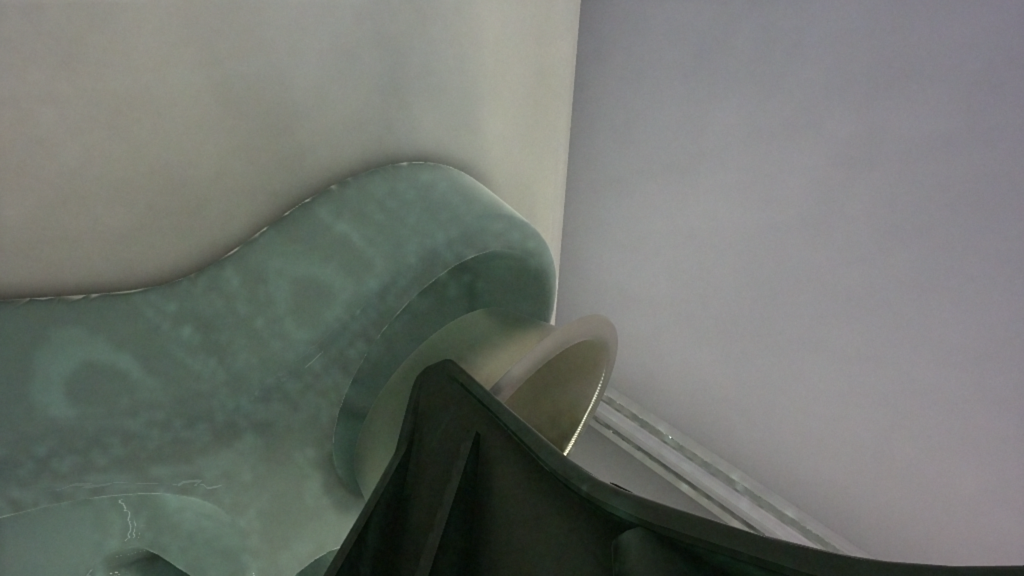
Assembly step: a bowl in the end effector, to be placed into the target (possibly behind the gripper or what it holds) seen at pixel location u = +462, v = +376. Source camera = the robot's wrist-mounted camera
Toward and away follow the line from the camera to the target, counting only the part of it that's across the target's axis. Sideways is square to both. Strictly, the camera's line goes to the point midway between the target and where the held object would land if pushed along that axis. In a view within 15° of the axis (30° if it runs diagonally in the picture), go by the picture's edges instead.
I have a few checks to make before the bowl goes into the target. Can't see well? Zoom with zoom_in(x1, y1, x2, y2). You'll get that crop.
zoom_in(180, 16, 740, 576)
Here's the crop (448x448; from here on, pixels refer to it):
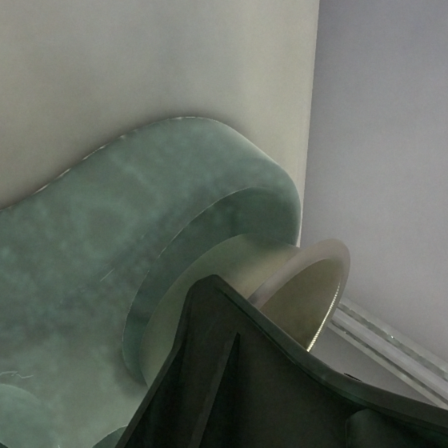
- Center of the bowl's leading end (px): (214, 306)
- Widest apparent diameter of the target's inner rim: 235 px
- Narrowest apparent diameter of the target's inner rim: 113 px
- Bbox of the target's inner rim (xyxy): [123, 186, 294, 384]
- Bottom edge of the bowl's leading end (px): (154, 379)
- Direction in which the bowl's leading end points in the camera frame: [-0.74, -0.47, 0.49]
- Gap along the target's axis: 2 mm
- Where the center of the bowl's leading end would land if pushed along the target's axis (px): (212, 304)
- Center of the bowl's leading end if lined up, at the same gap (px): (228, 290)
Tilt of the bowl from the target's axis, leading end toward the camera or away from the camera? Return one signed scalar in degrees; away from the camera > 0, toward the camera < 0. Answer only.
-1
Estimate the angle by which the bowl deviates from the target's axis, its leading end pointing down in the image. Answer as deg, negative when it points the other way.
-1
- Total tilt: 2°
